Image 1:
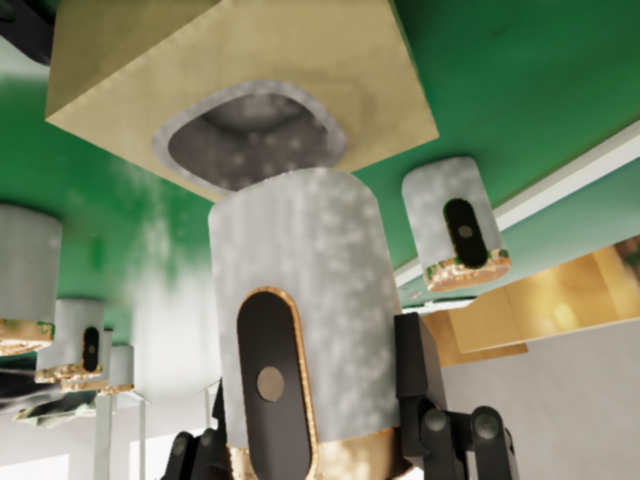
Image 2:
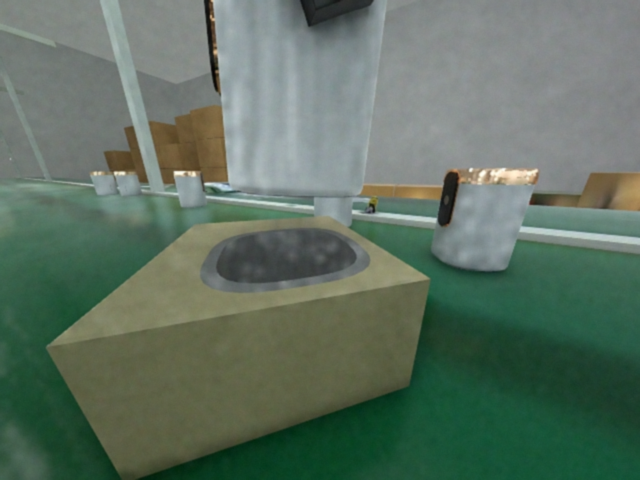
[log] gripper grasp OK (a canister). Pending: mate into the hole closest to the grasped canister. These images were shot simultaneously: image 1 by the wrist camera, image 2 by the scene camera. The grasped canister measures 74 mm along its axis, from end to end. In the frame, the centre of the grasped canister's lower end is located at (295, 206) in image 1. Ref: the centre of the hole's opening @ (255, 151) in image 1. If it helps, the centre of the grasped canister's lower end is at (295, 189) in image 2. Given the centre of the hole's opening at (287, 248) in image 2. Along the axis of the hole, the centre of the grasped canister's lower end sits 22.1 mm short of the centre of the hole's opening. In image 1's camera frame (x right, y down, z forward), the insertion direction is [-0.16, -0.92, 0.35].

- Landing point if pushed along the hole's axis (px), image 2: (297, 240)
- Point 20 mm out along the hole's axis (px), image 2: (284, 197)
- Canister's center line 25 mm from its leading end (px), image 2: (296, 120)
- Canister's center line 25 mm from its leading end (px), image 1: (307, 282)
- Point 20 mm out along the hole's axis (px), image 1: (262, 204)
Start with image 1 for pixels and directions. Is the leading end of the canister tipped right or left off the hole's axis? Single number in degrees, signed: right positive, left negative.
0
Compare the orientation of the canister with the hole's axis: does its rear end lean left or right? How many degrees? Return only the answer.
0°
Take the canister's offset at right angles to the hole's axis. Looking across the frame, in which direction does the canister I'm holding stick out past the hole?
To the right.
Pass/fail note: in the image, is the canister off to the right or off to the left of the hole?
Off to the right
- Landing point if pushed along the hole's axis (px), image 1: (286, 149)
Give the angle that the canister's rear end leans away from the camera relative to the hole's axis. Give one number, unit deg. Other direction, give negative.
4
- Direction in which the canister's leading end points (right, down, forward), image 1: [-0.16, -0.94, 0.29]
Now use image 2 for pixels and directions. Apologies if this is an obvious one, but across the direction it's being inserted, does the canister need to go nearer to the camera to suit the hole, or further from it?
nearer
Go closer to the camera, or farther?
Closer.
